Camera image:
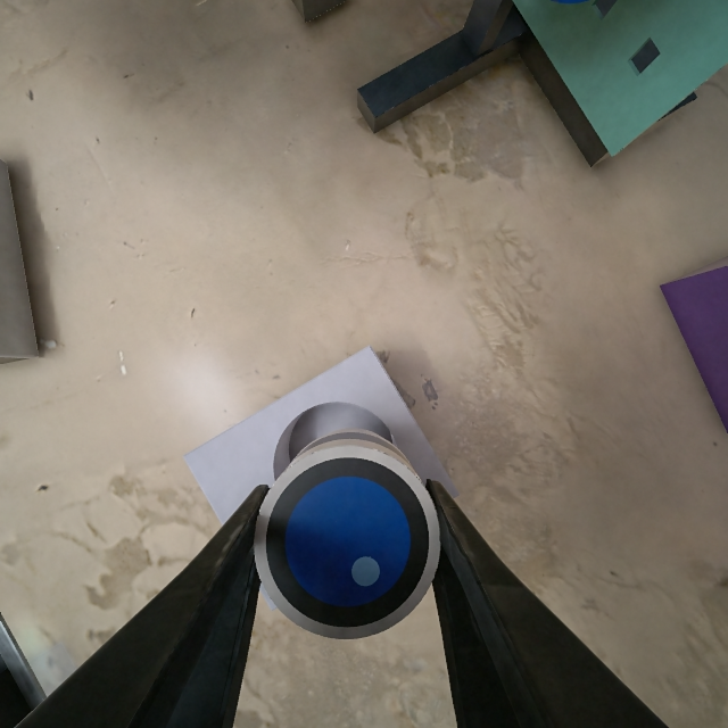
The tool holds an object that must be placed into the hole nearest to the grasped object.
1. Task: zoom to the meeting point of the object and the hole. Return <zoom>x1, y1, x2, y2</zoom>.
<zoom>210, 370, 500, 660</zoom>
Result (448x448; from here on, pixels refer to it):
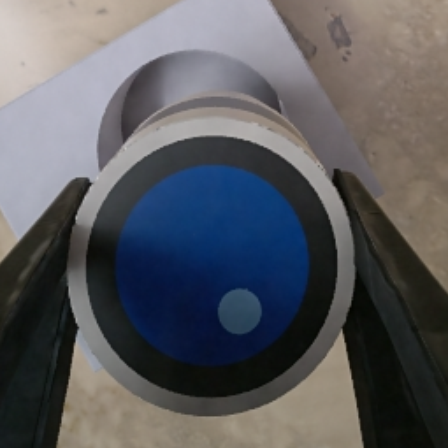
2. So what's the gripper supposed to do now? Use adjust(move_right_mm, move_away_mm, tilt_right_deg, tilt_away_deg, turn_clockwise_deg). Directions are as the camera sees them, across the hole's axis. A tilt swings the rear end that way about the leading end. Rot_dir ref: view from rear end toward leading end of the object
adjust(-8.0, -5.1, 0, 2, 0)
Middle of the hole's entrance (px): (195, 147)
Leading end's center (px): (218, 173)
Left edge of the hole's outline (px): (98, 133)
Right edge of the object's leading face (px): (299, 185)
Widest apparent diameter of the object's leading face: 170 px
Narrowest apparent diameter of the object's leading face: 164 px
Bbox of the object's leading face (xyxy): [135, 90, 299, 258]
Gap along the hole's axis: 3.8 mm
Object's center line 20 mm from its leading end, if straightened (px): (215, 205)
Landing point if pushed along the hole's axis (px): (218, 168)
